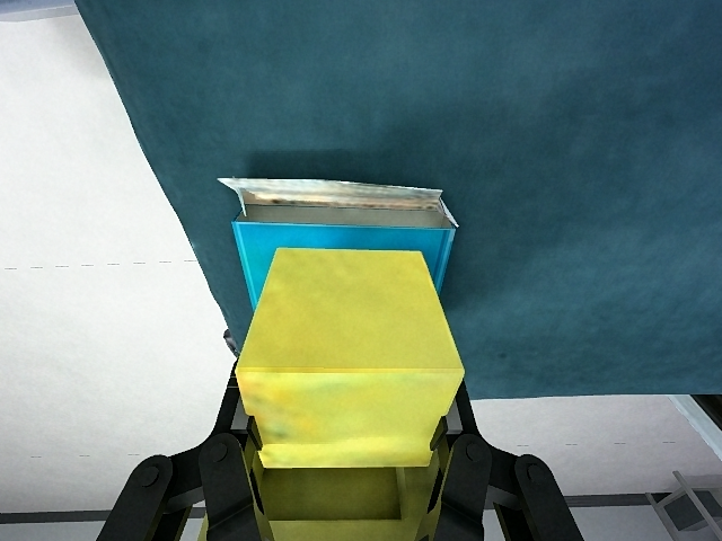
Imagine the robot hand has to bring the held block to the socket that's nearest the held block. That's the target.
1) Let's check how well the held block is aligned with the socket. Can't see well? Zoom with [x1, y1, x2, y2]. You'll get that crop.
[170, 141, 570, 541]
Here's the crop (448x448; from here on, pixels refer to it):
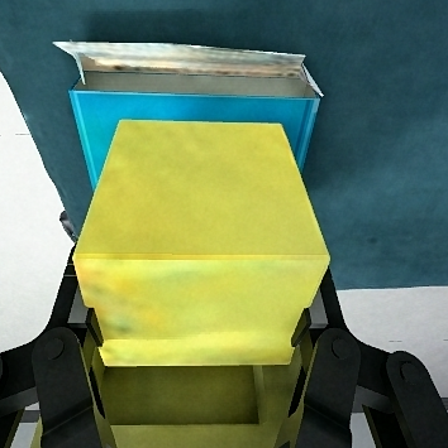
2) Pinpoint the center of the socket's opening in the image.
[180, 328]
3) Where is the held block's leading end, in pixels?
[198, 285]
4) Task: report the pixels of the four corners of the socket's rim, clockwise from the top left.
[116, 260], [250, 262], [268, 424], [77, 425]
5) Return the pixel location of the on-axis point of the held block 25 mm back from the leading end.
[200, 251]
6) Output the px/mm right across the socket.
2.1
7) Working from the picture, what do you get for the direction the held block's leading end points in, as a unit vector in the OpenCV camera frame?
[-0.05, 0.81, 0.59]
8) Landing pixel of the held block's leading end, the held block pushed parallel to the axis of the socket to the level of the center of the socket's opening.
[198, 302]
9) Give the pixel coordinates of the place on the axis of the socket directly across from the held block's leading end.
[179, 311]
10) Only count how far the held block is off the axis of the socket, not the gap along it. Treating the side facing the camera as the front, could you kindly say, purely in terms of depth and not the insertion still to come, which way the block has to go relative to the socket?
Toward the front
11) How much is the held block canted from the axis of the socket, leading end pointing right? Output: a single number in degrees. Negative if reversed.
-0.5
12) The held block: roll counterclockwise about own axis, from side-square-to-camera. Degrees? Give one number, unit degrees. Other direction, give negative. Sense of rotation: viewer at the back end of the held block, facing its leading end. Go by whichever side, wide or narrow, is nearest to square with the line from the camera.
1.8
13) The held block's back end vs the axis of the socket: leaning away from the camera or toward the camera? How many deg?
1.4 degrees away
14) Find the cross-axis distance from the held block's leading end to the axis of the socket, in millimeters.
15.1
